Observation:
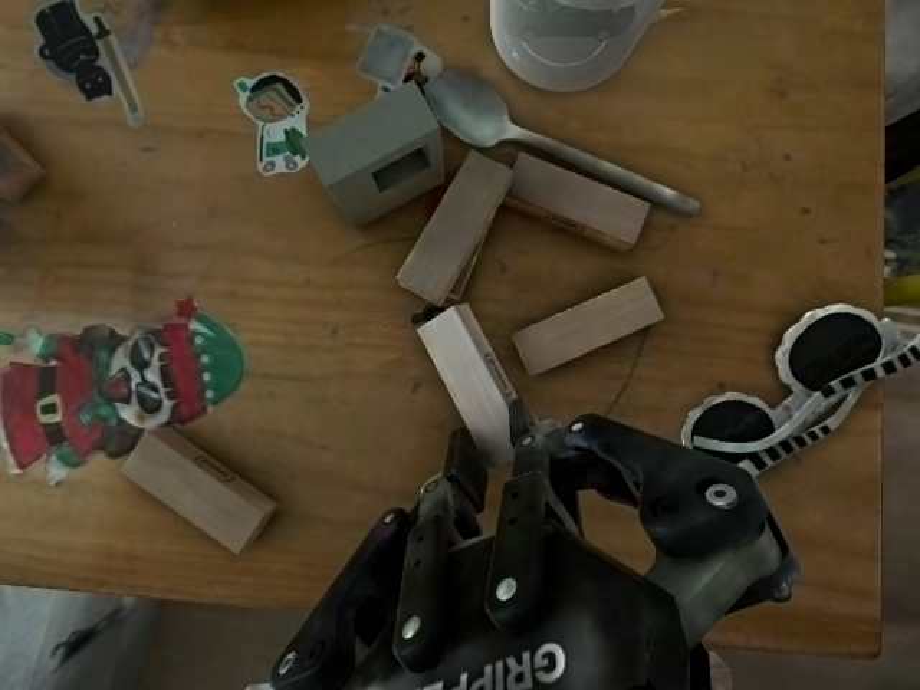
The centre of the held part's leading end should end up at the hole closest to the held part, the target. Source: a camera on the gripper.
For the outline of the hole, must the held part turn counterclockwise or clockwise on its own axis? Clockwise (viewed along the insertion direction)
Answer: Clockwise
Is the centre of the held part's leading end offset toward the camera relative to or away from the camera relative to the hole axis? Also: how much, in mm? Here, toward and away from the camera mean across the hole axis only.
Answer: Away, 4.2 mm
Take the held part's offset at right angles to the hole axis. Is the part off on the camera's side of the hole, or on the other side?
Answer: the other side
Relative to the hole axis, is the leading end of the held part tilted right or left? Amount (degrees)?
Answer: Right, 1°
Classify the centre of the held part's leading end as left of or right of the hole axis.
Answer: Left
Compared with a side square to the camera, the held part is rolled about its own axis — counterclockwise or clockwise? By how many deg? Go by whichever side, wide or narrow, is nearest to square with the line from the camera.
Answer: Counterclockwise, 30°
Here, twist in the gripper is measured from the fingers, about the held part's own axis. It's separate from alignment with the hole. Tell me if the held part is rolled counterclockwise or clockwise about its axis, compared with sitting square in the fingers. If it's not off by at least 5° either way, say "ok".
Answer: Counterclockwise
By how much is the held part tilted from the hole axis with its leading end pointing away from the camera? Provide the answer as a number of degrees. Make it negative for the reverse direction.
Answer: 1
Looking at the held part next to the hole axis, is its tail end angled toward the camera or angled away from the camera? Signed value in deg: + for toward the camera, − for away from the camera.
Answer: 1
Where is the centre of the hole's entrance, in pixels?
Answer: (402, 169)
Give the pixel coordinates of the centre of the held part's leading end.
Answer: (441, 316)
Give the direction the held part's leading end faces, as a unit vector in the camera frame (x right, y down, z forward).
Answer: [-0.47, -0.88, 0.08]
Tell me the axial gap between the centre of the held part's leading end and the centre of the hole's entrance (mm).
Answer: 71.5 mm
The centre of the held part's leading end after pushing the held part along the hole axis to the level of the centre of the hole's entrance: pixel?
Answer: (373, 191)
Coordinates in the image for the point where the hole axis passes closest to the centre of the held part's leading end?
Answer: (473, 296)
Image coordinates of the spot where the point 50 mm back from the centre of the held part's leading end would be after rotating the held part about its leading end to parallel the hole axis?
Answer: (491, 406)
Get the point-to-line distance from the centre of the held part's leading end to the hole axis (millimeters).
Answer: 18.5 mm
